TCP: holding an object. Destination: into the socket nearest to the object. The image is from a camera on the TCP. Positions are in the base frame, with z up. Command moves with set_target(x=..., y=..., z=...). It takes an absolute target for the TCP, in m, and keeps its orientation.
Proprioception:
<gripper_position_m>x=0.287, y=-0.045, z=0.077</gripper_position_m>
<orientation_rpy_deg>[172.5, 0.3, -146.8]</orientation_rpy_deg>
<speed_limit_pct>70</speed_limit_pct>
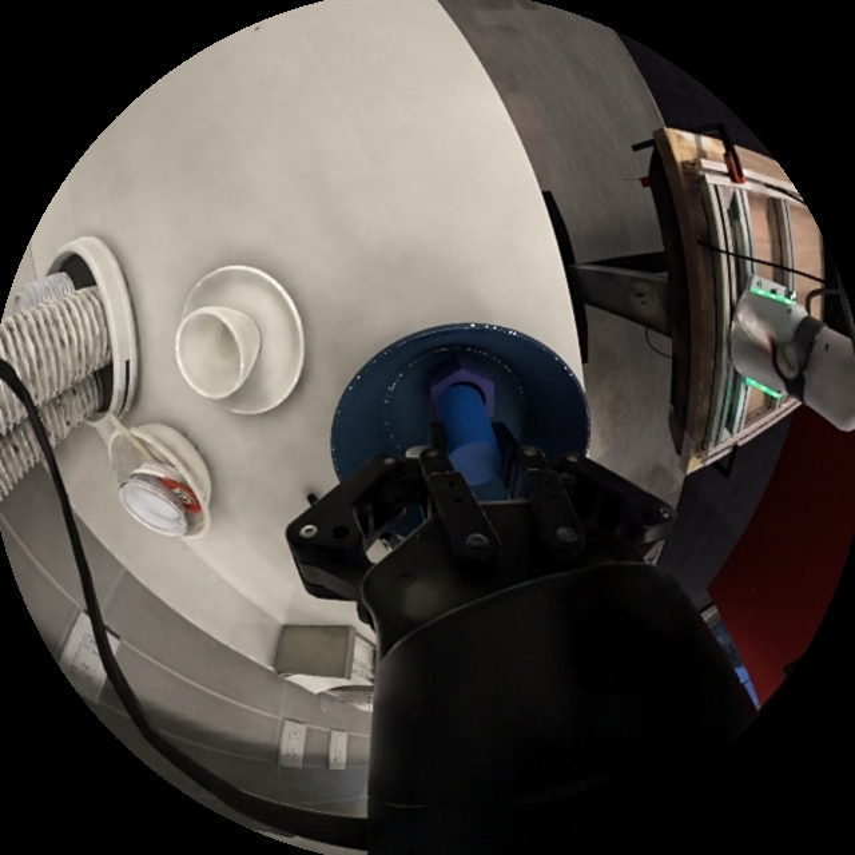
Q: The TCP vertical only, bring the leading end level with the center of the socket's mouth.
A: set_target(x=0.287, y=-0.045, z=0.075)

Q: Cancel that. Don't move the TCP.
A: set_target(x=0.287, y=-0.045, z=0.077)
